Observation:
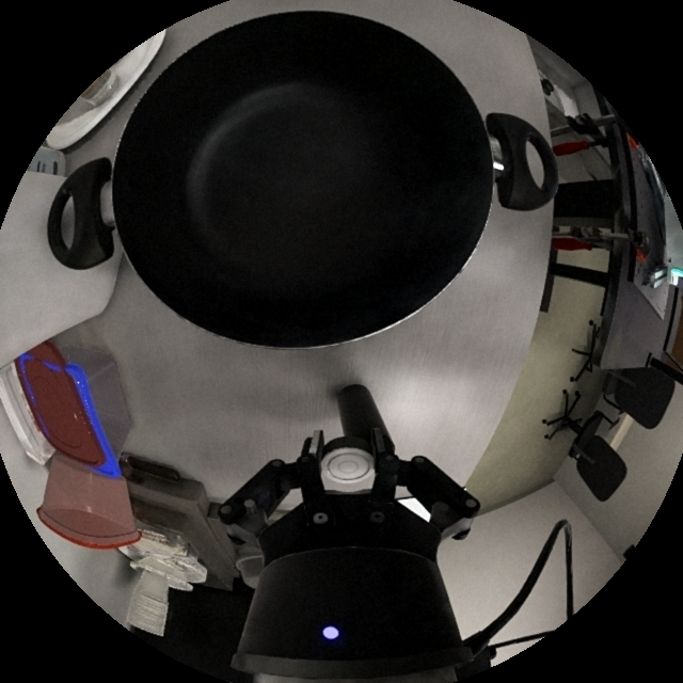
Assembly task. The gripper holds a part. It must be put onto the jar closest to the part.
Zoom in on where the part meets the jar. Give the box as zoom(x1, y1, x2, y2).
zoom(260, 380, 420, 540)
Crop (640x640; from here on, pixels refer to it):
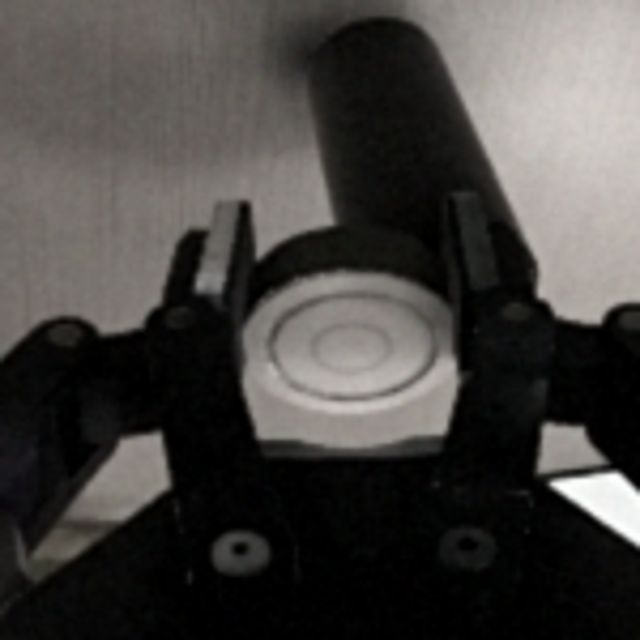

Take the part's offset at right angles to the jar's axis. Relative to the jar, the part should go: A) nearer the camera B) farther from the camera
B

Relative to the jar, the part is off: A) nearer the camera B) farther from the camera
A

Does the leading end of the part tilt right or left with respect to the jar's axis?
right

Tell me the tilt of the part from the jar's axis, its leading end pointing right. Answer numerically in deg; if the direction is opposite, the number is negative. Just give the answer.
+7.1

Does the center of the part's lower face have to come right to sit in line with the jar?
yes

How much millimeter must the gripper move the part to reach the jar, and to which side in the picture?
19 mm to the right
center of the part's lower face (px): [349, 300]
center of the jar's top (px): [448, 299]
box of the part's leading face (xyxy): [244, 224, 454, 364]
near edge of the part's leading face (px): [326, 226]
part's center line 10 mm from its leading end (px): [351, 338]
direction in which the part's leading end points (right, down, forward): [-0.01, -0.36, 0.93]
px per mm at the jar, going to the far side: 3.0
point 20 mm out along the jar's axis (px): [471, 368]
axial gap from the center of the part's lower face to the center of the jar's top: 10 mm
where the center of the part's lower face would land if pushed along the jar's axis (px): [342, 265]
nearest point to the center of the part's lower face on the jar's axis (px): [459, 332]
